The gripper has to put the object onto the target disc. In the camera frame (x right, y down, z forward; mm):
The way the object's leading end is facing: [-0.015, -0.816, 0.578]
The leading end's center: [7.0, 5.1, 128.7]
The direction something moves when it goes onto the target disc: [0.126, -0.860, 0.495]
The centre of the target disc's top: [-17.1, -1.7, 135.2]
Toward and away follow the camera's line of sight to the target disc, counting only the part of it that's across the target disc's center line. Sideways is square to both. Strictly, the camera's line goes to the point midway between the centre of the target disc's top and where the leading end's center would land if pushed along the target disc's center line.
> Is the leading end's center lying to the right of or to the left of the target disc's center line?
right
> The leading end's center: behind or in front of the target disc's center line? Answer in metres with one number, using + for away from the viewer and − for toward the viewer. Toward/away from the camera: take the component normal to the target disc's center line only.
-0.0050
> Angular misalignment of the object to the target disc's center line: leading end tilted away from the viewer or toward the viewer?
away
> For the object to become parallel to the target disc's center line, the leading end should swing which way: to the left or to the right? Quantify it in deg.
7.4° right
